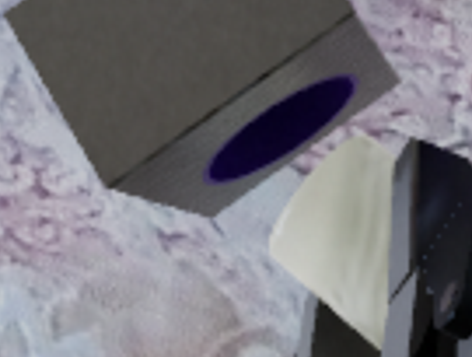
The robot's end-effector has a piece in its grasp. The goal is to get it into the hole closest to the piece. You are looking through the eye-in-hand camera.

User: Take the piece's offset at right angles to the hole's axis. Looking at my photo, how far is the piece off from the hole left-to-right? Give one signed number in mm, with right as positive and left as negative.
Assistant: -0.9 mm
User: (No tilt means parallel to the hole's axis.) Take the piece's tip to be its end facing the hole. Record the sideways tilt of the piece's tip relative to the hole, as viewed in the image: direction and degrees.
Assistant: Left, 16°
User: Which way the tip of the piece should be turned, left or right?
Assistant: It should be turned to the right.
